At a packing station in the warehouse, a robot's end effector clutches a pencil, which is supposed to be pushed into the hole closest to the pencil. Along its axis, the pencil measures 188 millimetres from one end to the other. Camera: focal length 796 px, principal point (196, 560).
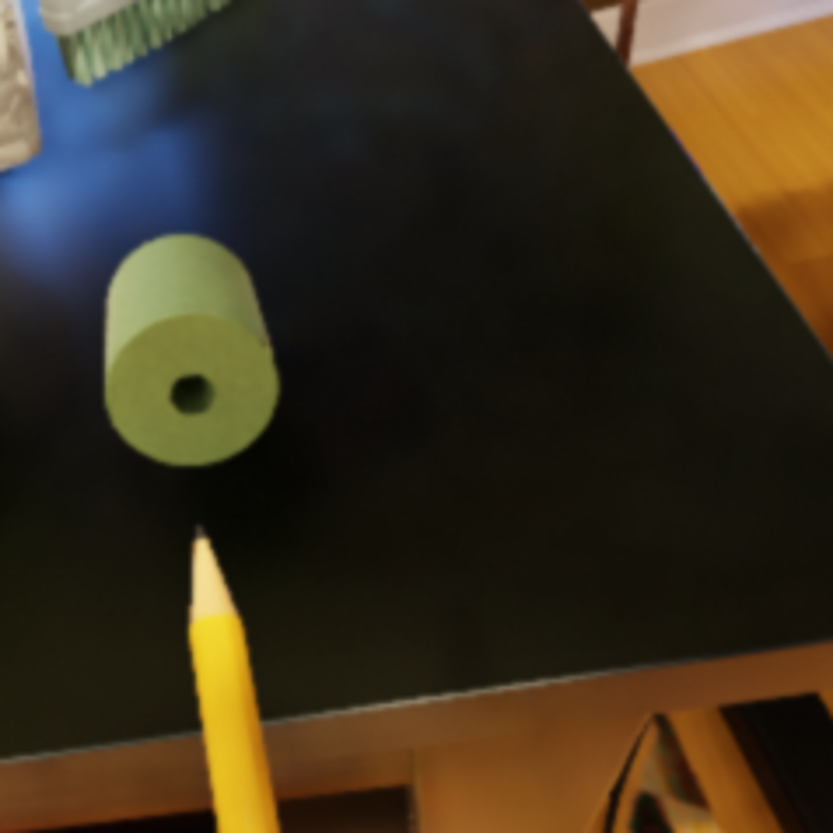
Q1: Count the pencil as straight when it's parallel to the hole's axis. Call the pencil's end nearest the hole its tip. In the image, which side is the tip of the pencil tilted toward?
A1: Left
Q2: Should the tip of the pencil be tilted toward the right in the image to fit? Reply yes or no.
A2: yes
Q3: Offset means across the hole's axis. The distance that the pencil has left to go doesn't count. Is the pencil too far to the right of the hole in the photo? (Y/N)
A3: N
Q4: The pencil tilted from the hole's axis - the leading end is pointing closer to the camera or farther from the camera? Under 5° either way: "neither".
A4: Closer
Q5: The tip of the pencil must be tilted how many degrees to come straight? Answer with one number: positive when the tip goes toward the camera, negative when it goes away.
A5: -20°
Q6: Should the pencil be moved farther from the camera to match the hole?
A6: Yes
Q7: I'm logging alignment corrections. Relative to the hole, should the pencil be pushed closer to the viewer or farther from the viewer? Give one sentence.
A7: It should be pushed farther from the viewer.
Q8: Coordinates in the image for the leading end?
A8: (198, 525)
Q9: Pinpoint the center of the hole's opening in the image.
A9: (192, 395)
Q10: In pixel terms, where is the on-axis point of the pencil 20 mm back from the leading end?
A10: (218, 643)
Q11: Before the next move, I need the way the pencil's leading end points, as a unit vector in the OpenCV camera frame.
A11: [-0.14, -0.88, 0.46]
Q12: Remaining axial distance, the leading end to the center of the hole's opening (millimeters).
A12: 45.6 mm
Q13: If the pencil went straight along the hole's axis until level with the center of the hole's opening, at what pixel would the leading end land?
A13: (182, 379)
